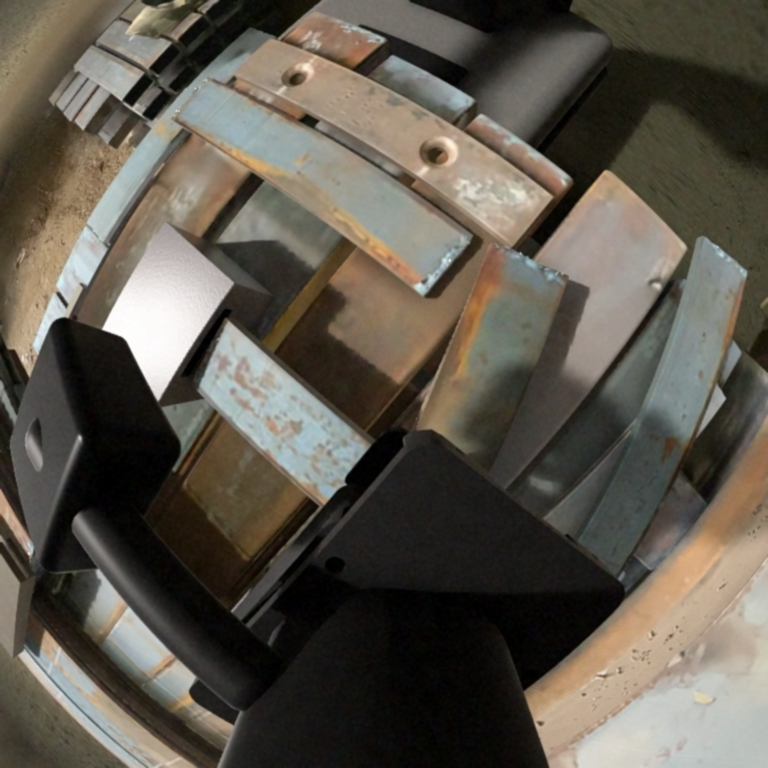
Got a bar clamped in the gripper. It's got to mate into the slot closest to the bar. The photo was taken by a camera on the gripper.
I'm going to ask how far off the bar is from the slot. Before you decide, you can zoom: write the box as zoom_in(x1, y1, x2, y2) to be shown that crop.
zoom_in(120, 230, 400, 510)
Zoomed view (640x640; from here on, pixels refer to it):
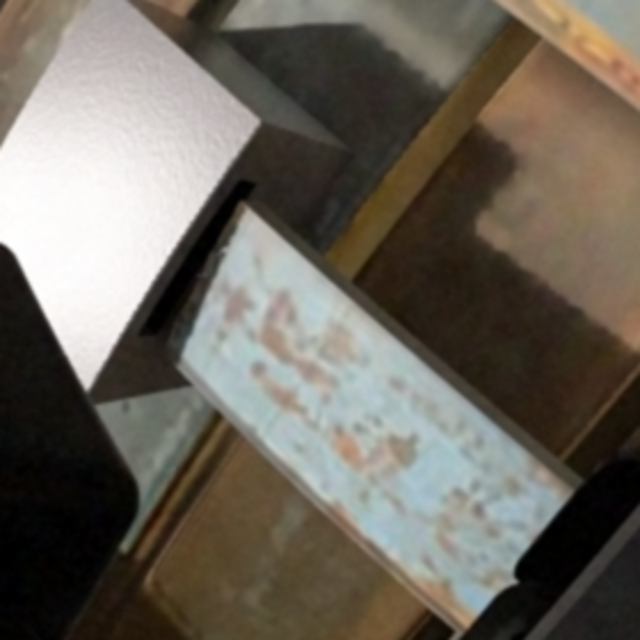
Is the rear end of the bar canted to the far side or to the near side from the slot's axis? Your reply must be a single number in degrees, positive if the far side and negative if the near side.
-4
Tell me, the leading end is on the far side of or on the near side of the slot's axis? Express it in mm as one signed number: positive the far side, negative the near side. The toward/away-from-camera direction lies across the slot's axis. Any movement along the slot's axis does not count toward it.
4.0
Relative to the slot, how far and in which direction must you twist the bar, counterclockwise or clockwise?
Twist it 9° clockwise.
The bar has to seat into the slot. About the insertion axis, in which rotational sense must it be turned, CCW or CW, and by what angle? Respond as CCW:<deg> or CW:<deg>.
CW:9
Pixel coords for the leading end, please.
[204, 275]
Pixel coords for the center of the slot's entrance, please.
[194, 260]
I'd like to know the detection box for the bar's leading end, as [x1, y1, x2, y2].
[158, 197, 255, 350]
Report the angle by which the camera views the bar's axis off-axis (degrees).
60
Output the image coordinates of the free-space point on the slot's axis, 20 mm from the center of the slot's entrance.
[252, 318]
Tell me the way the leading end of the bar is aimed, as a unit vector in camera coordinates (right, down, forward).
[-0.77, -0.63, 0.12]
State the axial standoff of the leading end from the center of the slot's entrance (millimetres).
2.7
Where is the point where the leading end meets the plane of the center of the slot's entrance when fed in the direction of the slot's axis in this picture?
[197, 268]
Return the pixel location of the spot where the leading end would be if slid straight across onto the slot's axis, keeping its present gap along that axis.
[201, 268]
